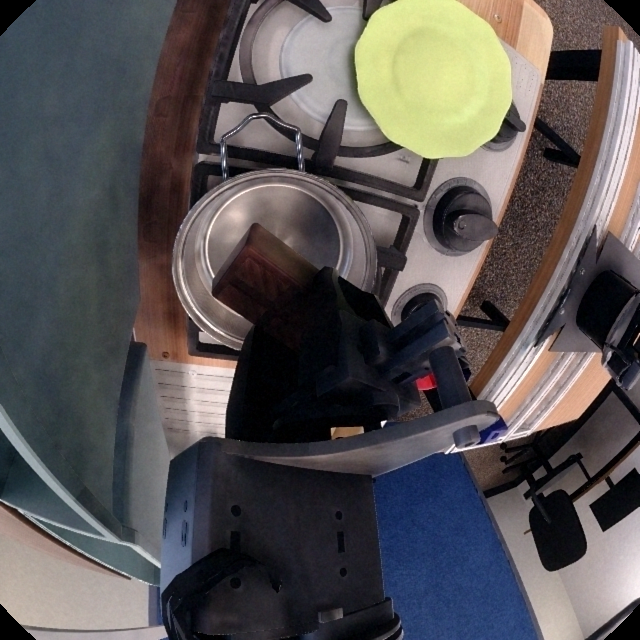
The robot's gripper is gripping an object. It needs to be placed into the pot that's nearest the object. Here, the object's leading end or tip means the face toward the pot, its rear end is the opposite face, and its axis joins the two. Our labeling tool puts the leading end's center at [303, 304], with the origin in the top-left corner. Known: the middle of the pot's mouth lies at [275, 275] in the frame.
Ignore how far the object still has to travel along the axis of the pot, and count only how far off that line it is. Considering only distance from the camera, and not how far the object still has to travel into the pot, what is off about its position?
It is too far from the camera
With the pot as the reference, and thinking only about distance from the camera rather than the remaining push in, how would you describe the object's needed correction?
Closer to the camera
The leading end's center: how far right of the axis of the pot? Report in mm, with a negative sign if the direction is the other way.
10.2
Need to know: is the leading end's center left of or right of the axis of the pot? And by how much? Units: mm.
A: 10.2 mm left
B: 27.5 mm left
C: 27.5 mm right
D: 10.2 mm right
D
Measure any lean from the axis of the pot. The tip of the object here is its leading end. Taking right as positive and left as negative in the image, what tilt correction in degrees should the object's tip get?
-16°
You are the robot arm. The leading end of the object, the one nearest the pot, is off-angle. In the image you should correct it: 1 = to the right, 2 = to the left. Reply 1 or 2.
2
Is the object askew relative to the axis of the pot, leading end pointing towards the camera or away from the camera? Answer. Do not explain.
towards
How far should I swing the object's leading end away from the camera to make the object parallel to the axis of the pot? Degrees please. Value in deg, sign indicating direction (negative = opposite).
5
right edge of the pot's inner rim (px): [374, 262]
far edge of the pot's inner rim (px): [288, 353]
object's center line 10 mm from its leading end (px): [299, 321]
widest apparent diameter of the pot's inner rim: 201 px
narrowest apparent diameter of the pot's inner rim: 182 px
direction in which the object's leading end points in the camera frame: [0.11, -0.65, 0.75]
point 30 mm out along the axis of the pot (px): [277, 310]
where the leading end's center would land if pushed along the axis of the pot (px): [296, 274]
